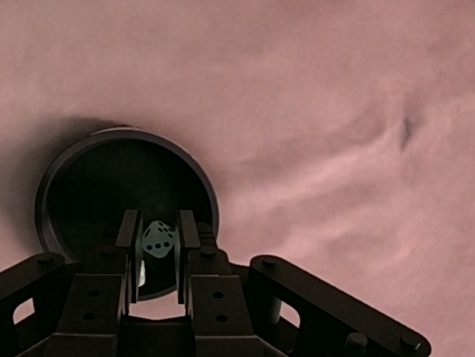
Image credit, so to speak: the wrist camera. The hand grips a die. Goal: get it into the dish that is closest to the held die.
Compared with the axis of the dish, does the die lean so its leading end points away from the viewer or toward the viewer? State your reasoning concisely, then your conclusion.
If it were straight, the die would be seen about 25° from end-on
It's seen about 30° from end-on
Its tail end leans 30 - 25 = 5° away from the viewer, so its leading end points toward the viewer
=> toward
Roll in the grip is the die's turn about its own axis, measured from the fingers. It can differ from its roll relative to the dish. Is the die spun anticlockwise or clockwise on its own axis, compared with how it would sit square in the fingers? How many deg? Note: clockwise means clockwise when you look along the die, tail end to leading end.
clockwise, 33 degrees
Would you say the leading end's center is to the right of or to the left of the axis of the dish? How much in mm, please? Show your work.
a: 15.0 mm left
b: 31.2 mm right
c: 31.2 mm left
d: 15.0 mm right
Leading end at (158, 232), dish at (124, 224)
Gap along the axis ≈ 6.0 mm
Pushed straight in, it lands at (159, 227)
Its miss has a component of 34.3 px to the right
Scale that way ≈ 2.28 px/mm
Offset = 34.3 / 2.28 = 15.0 mm
=> d
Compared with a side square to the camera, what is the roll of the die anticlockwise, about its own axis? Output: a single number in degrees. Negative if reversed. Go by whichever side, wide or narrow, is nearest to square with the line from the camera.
-31
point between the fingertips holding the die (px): (158, 239)
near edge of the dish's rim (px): (136, 138)
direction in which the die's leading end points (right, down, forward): [0.05, -0.44, 0.90]
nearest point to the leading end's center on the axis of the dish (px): (123, 229)
